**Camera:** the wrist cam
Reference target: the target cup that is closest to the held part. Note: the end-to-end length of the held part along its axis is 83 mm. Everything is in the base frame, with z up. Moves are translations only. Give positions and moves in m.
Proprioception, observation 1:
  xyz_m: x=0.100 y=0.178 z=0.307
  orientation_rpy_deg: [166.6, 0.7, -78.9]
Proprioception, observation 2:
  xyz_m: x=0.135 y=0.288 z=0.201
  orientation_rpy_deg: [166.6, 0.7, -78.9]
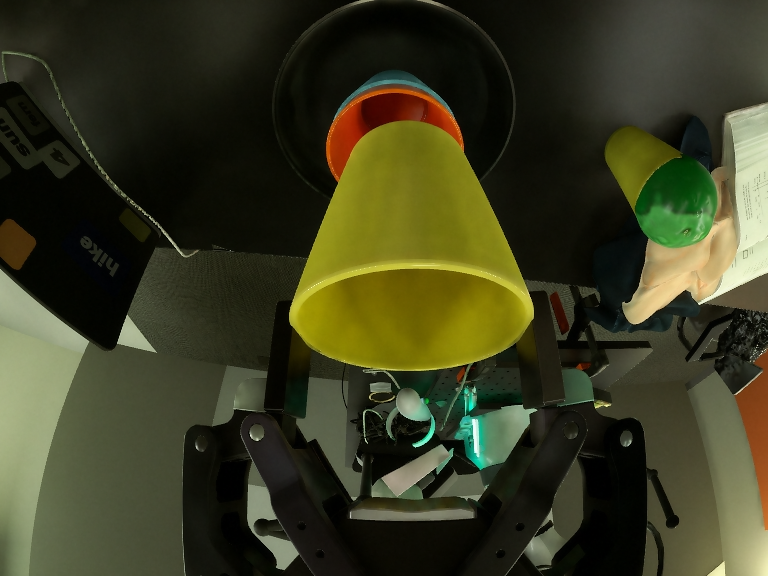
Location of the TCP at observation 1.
x=0.100 y=0.178 z=0.307
